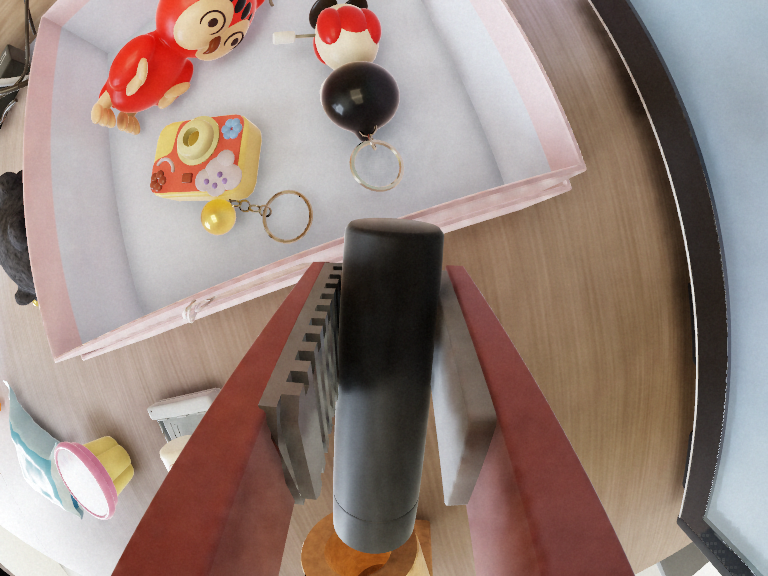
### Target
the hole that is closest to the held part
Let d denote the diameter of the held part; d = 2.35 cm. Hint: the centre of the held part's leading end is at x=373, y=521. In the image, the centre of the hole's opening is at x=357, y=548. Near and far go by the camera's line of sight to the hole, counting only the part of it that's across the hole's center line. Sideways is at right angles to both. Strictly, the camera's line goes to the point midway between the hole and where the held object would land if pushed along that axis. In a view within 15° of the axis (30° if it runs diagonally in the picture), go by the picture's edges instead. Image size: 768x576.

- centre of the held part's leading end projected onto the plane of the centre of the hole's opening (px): x=388, y=554
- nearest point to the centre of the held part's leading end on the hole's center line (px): x=338, y=515
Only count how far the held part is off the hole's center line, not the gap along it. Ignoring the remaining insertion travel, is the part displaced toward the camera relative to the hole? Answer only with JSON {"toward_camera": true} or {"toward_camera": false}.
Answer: {"toward_camera": true}
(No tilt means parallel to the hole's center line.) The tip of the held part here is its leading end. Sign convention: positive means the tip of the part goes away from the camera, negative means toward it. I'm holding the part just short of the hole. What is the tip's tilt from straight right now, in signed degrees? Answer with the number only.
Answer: 7.0
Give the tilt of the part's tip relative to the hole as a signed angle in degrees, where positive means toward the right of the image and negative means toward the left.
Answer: -13.4°
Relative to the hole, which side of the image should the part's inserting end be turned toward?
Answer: Right
